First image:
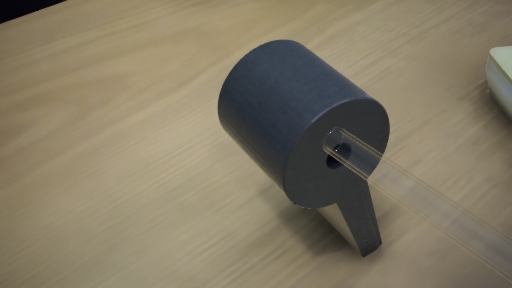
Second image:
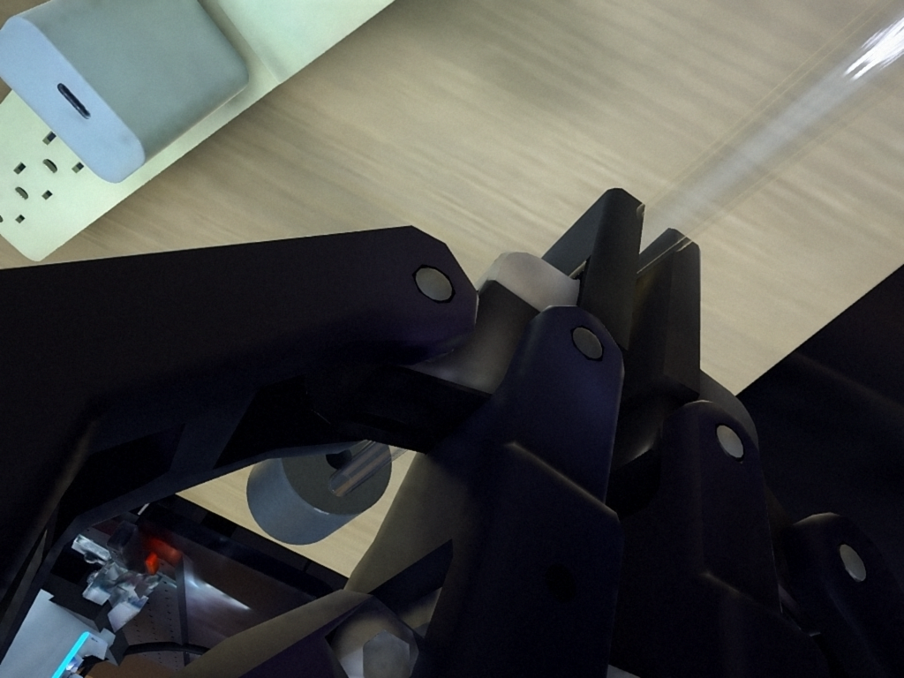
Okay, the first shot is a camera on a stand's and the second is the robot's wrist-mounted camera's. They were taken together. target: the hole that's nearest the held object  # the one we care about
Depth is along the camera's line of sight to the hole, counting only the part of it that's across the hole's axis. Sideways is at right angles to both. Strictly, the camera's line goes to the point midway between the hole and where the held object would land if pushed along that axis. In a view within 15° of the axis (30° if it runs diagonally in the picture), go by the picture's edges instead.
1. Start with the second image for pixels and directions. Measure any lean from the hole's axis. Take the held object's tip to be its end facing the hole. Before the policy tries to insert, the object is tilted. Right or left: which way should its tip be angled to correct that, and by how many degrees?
Left, 4 degrees
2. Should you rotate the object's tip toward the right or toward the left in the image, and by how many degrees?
Toward the left, 4°
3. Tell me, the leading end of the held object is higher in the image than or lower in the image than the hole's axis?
Lower
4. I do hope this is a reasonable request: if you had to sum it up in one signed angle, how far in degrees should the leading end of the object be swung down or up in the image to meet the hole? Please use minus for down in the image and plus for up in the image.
-5°
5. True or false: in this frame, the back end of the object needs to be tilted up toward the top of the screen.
True
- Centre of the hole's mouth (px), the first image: (339, 155)
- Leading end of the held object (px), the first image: (333, 139)
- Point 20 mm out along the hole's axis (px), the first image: (375, 188)
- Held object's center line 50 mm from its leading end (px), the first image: (446, 216)
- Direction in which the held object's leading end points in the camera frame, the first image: [-0.55, -0.43, 0.72]
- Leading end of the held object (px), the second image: (340, 484)
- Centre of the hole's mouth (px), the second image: (338, 456)
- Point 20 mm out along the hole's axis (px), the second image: (359, 437)
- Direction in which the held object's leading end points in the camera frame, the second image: [-0.44, 0.42, 0.79]
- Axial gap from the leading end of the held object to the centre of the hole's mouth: 2.4 mm
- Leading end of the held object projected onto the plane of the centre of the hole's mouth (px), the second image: (337, 485)
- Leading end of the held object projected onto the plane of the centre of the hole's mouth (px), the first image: (329, 136)
